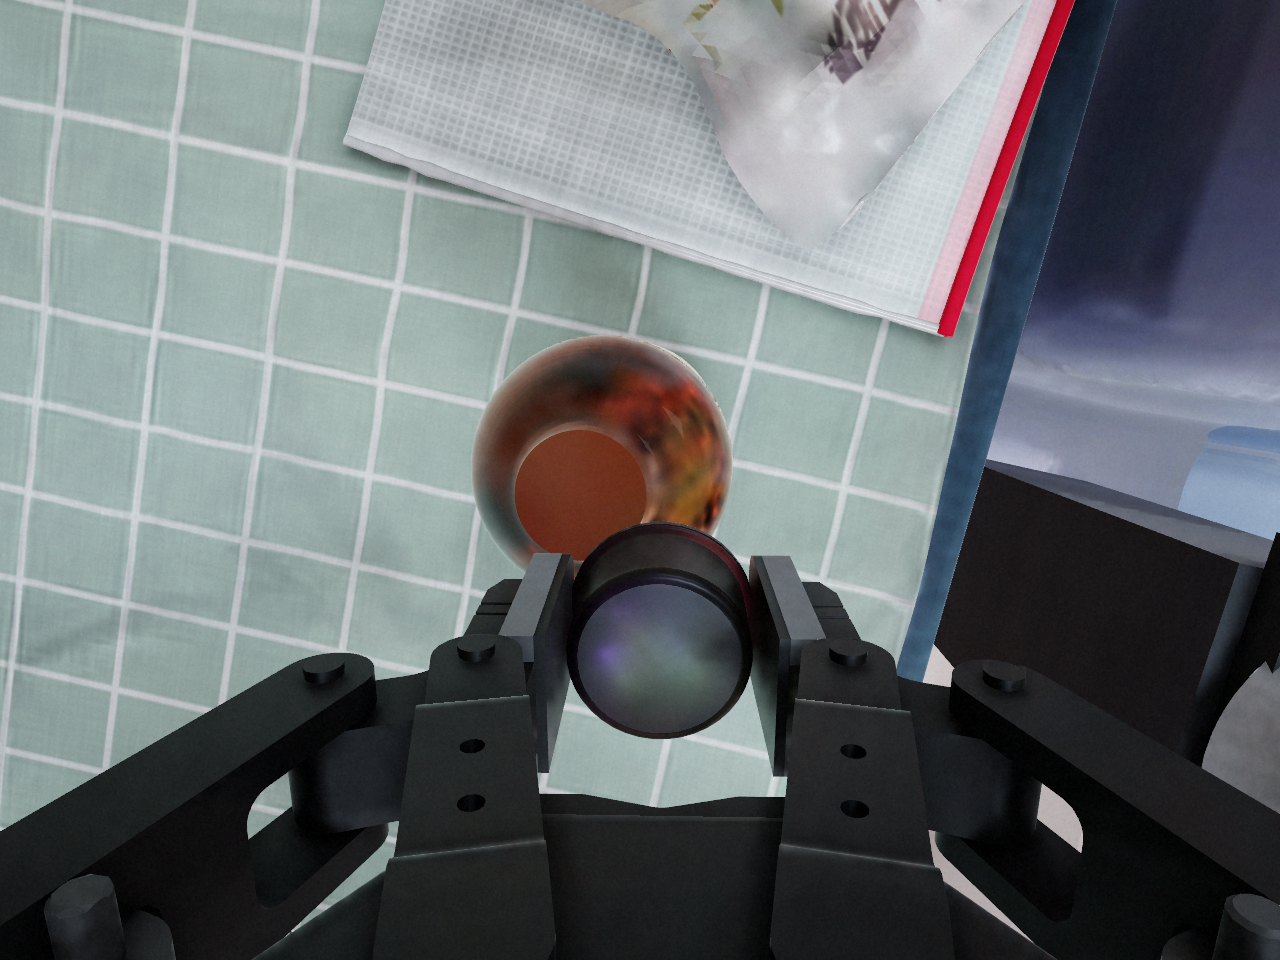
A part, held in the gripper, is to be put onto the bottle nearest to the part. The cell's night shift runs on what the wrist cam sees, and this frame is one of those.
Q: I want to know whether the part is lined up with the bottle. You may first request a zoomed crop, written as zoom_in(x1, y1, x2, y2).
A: zoom_in(430, 320, 870, 760)
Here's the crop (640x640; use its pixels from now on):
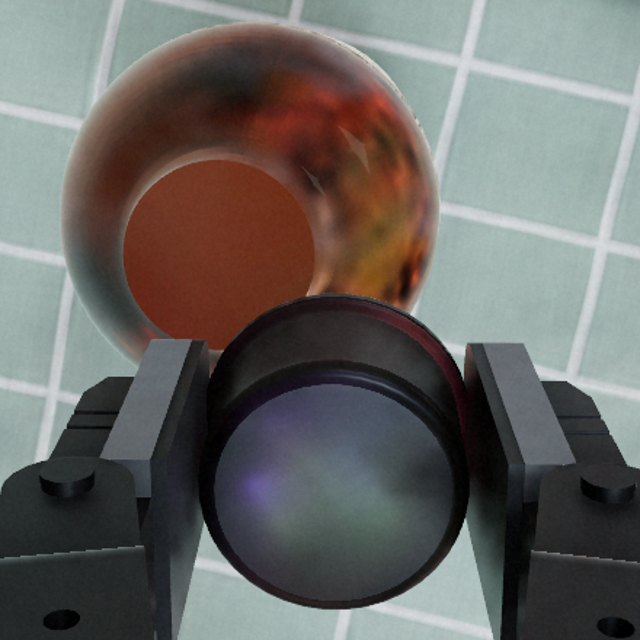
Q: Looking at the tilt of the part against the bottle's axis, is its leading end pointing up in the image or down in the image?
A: Up
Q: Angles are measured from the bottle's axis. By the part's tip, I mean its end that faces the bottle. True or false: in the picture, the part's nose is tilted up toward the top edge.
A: True
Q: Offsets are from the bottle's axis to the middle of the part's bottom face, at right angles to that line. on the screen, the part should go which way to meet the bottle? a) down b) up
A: b
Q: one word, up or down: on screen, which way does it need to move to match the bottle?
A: up
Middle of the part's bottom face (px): [336, 418]
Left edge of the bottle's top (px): [121, 255]
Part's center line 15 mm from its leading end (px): [334, 471]
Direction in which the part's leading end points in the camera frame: [0.04, -0.26, 0.96]
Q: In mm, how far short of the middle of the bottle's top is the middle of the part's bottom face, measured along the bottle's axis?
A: Unclear from nearly end-on: about 3 to 22 mm. A look from the side would settle it.
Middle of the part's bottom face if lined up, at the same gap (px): [204, 274]
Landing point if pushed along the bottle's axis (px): [339, 389]
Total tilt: 7°
